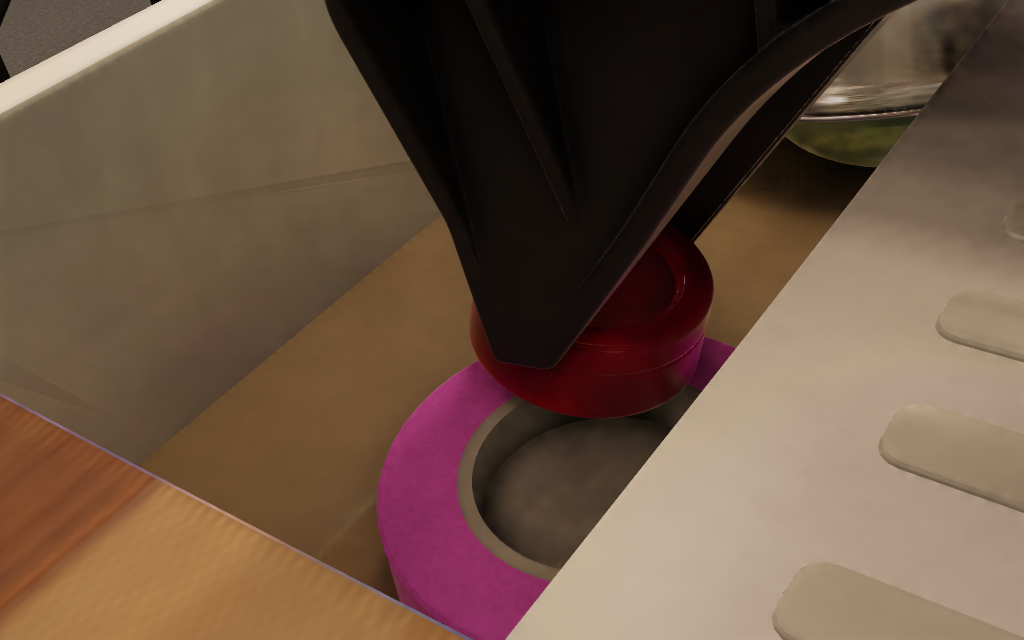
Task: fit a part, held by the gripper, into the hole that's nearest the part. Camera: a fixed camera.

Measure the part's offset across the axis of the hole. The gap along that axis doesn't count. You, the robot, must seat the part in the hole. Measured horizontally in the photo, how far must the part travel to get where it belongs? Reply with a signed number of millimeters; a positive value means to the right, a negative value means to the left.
+0.7 mm
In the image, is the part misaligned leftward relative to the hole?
Yes
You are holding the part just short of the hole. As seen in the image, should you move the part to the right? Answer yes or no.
Yes
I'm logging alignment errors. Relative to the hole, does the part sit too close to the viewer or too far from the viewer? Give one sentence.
It sits too far from the viewer.
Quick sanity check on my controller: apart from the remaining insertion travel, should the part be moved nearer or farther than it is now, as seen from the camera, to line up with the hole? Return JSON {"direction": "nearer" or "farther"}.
{"direction": "nearer"}
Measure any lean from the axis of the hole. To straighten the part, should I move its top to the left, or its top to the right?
Top to the left
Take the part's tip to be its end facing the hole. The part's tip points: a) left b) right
a
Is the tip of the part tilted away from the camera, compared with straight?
Yes
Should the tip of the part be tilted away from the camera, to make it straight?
No
